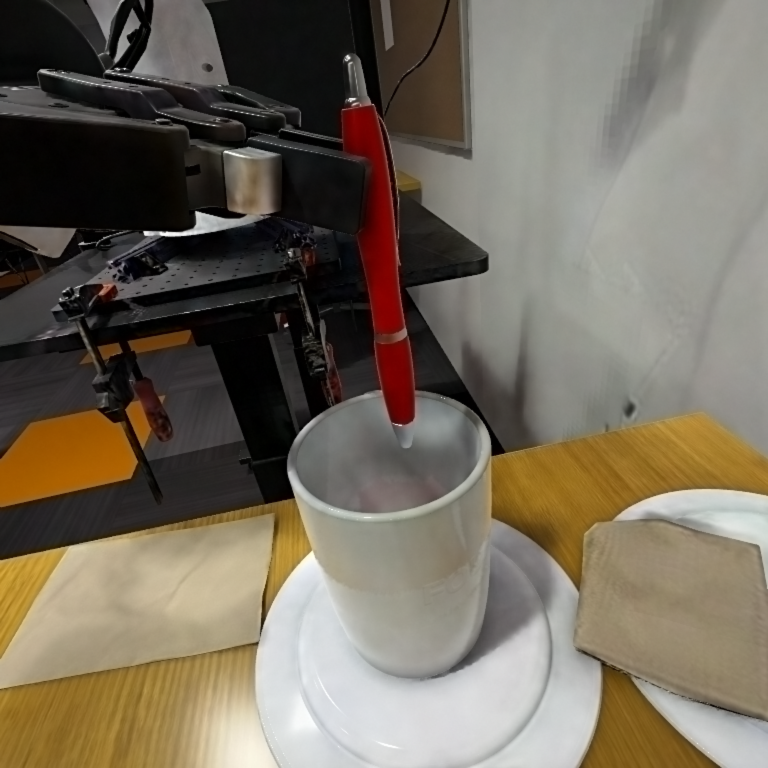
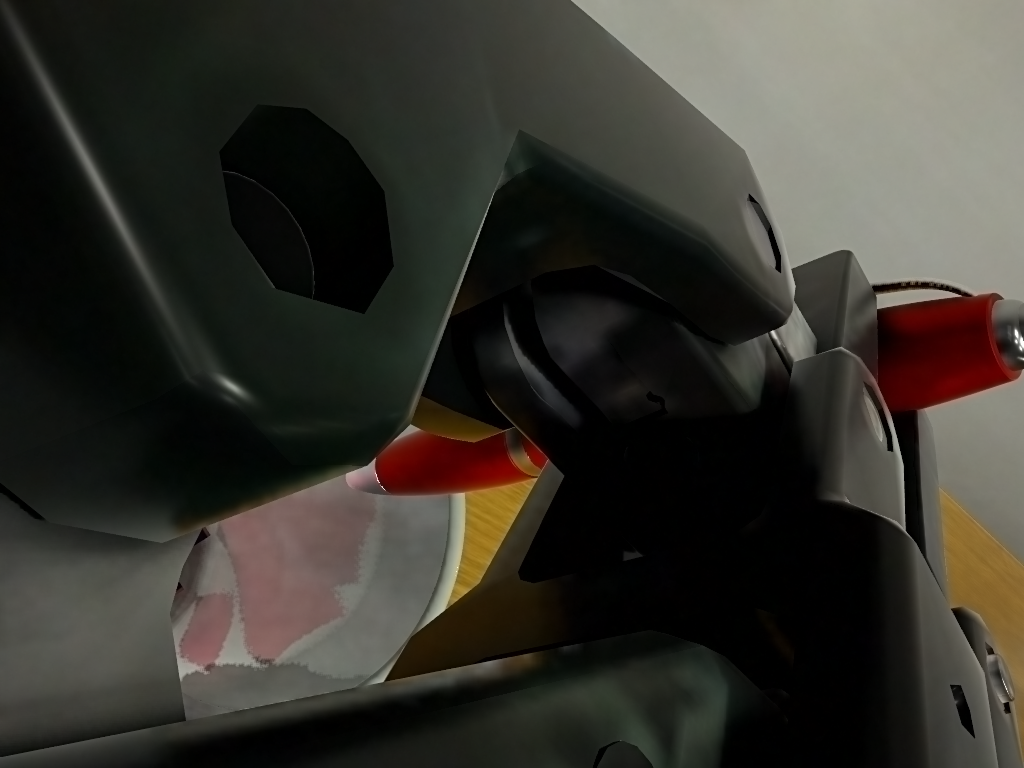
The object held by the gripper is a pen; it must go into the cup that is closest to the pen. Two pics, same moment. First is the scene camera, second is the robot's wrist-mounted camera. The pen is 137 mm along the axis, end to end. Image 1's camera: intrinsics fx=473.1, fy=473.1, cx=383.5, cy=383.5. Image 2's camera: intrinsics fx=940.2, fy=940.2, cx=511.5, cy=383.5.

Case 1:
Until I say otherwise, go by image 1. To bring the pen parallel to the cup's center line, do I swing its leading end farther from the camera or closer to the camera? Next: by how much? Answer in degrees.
Closer, 1 degree

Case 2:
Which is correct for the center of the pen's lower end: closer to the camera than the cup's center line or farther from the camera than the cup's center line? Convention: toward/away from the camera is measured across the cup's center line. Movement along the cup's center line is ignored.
Closer

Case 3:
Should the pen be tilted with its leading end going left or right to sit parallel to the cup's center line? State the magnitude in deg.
Left, 1 degree

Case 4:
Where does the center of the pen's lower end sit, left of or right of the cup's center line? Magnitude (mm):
Right, 7.9 mm
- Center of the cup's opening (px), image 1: (387, 442)
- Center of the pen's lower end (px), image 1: (406, 445)
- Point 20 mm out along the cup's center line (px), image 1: (381, 404)
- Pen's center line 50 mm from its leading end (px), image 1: (391, 339)
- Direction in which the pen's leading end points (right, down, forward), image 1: [0.14, 0.85, 0.51]
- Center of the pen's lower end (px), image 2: (353, 478)
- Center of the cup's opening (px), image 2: (292, 491)
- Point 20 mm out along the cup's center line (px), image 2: (349, 477)
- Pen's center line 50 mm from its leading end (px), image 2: (526, 440)
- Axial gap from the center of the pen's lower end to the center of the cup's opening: 3.8 mm
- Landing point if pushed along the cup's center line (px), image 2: (343, 480)
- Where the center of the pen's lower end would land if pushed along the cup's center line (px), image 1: (407, 452)

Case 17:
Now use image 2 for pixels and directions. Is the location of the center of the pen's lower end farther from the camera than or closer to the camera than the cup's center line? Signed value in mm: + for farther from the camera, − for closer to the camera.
+12.0

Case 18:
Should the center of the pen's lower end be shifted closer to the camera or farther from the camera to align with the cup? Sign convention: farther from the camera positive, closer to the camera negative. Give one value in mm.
-12.0
